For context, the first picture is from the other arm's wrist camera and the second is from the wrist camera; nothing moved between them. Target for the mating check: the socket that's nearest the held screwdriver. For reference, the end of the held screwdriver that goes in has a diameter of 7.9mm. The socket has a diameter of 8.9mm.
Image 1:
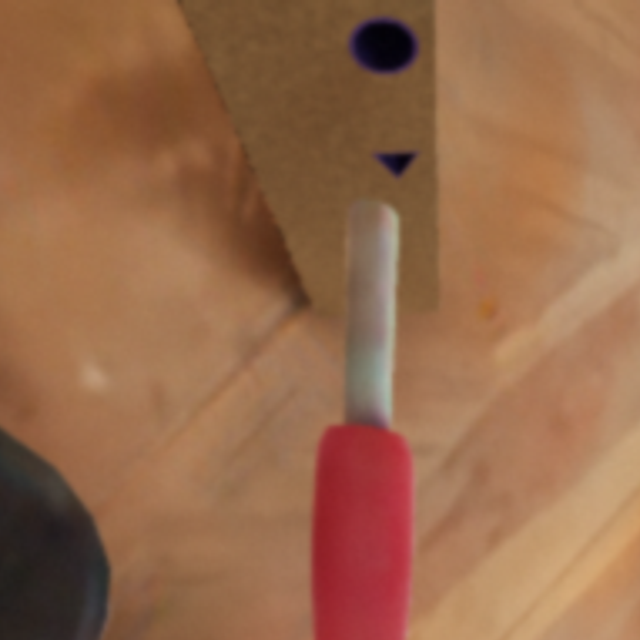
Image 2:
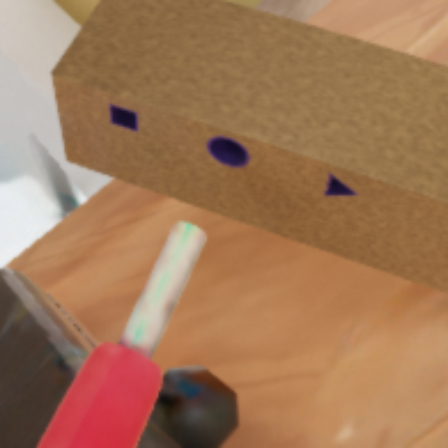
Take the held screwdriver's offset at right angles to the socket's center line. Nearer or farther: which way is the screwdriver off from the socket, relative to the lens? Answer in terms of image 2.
Farther

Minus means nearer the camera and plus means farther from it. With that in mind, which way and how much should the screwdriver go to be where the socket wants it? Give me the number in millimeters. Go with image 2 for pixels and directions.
-3.8 mm

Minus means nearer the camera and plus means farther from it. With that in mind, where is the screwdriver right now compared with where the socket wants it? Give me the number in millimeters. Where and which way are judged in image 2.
+3.8 mm

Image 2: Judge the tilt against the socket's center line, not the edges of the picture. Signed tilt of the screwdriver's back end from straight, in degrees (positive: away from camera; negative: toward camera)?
+8°
